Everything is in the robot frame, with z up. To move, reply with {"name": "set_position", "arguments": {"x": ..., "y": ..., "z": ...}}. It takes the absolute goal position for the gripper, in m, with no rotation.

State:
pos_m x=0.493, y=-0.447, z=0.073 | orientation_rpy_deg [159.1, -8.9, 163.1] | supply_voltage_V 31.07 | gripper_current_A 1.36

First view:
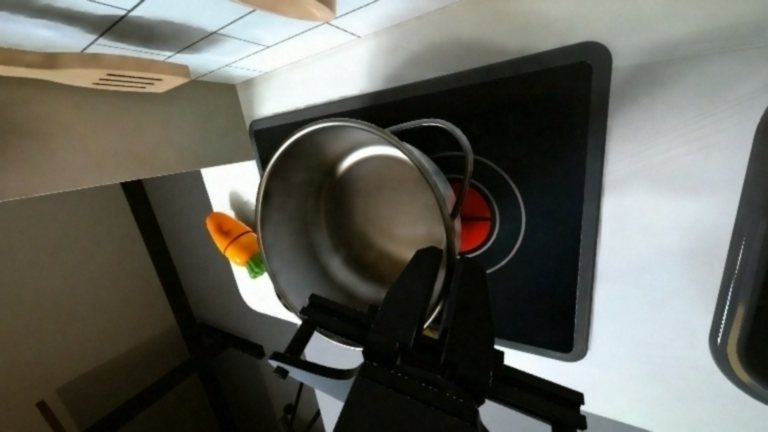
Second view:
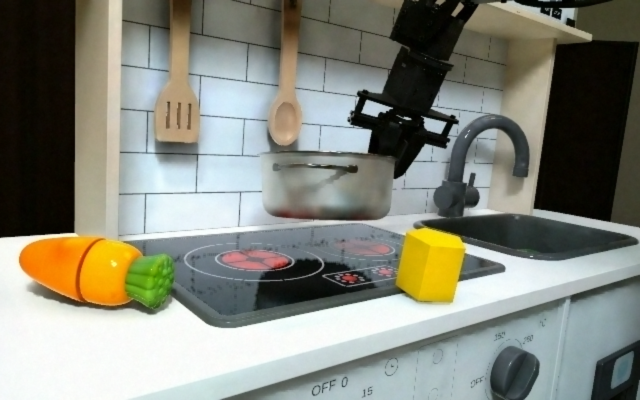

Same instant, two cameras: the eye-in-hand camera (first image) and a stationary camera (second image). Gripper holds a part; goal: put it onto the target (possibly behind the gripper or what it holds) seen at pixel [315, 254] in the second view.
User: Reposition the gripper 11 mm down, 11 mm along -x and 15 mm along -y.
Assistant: {"name": "set_position", "arguments": {"x": 0.482, "y": -0.462, "z": 0.062}}
